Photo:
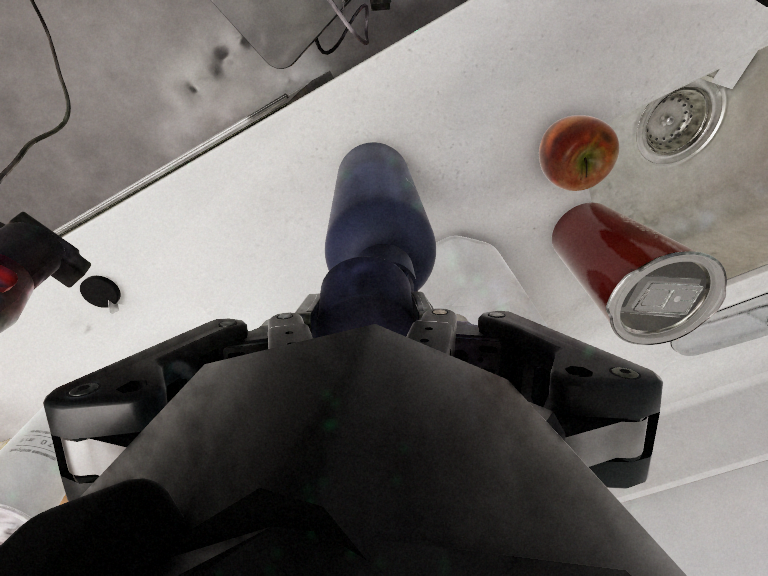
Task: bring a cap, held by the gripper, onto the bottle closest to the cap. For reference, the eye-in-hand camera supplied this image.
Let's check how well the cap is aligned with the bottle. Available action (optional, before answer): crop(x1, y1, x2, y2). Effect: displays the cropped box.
crop(250, 170, 470, 390)
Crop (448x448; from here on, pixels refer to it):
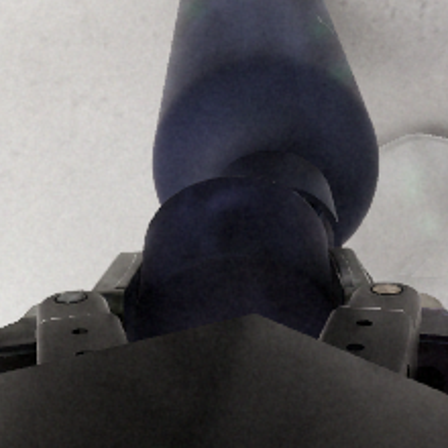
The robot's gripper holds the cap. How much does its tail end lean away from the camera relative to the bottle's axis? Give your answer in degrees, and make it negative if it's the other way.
8
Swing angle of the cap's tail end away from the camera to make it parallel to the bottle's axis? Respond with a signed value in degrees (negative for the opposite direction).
-8
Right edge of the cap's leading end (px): (327, 244)
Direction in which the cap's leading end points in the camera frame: [-0.03, -0.64, 0.77]
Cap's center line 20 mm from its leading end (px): (236, 309)
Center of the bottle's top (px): (273, 245)
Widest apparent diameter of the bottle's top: 136 px
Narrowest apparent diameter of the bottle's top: 115 px
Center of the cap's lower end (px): (236, 248)
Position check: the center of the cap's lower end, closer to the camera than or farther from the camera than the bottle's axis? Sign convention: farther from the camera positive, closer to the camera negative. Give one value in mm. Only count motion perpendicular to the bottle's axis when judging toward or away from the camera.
-15.3
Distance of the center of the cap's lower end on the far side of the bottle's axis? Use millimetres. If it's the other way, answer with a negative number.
-15.3
